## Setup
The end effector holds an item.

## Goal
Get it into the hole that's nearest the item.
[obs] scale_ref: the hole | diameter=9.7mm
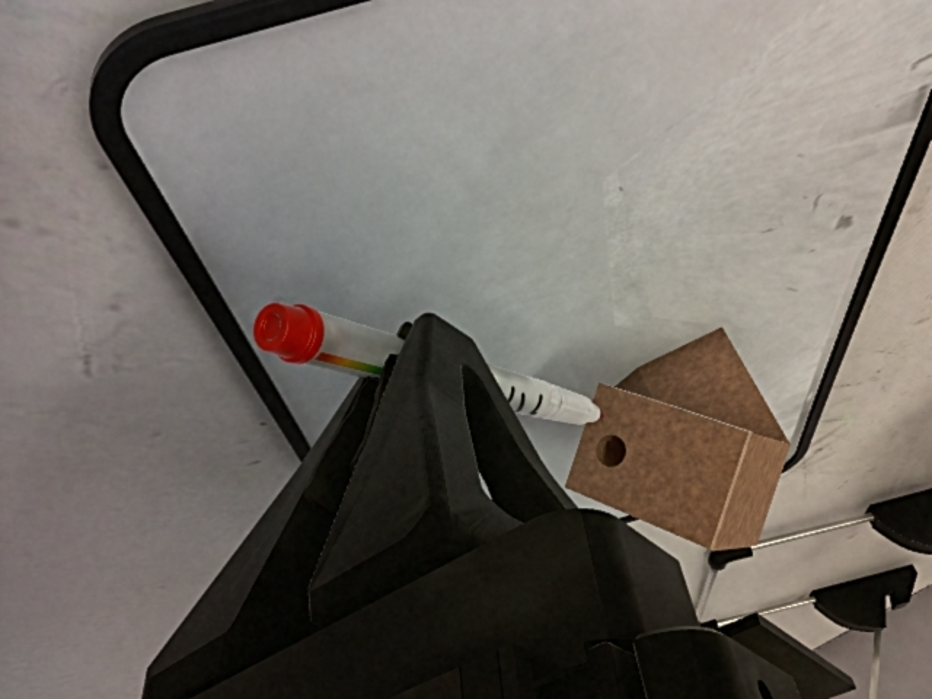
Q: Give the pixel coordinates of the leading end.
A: (601, 415)
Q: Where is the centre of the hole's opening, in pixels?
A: (610, 450)
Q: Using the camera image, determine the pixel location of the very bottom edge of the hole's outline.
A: (608, 466)
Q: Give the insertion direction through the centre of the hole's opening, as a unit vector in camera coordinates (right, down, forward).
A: [0.56, 0.17, 0.81]
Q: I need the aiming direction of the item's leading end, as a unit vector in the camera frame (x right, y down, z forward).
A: [0.54, 0.18, 0.82]
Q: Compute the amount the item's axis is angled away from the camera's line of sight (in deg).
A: 24 deg
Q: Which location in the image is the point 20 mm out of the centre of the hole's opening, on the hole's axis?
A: (581, 446)
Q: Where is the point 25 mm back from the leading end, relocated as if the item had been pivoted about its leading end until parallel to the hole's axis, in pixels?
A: (561, 406)
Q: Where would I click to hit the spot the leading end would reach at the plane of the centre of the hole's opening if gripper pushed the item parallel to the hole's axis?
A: (619, 420)
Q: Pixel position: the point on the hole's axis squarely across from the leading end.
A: (592, 447)
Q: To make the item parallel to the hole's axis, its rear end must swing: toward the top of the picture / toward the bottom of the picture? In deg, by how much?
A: down, 1 deg
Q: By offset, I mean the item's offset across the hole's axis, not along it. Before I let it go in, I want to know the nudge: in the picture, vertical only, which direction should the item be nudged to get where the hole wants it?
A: Down
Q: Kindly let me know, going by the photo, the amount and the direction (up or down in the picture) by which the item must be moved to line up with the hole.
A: Down, 10 mm
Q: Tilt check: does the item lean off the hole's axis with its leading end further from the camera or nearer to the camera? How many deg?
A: further, 1 deg
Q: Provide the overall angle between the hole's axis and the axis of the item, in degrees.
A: 1 deg
